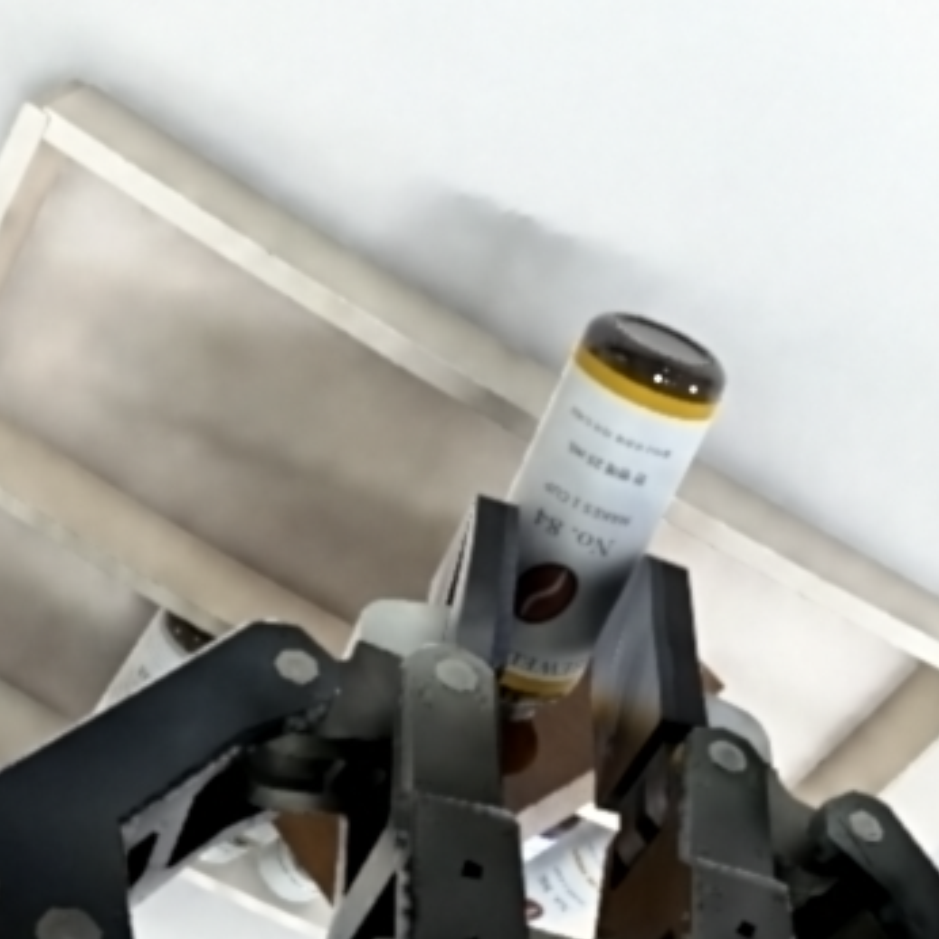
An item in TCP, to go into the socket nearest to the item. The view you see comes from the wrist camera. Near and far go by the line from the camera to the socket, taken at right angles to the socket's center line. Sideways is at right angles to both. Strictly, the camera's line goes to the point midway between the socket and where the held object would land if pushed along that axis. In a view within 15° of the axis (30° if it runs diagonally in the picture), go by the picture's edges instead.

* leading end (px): [494, 689]
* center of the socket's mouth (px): [480, 719]
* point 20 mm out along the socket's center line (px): [545, 651]
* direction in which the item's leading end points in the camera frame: [-0.38, 0.91, 0.17]
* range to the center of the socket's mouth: 21.0 cm
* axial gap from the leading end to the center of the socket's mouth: 8.4 mm
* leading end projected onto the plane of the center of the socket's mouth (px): [467, 717]

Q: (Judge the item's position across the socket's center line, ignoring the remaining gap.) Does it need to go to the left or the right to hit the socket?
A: right

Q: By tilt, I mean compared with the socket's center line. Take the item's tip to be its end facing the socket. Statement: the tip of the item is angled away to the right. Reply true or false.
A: true

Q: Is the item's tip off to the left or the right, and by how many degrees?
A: The right, 13.5°

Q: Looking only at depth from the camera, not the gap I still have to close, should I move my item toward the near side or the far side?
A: Toward the far side.

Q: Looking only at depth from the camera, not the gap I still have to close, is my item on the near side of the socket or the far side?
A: It's on the near side.

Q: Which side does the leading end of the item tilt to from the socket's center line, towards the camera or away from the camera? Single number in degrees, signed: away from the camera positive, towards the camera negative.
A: -1.4

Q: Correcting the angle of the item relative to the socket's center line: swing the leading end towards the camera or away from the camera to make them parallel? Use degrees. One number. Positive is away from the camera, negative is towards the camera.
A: 1.4
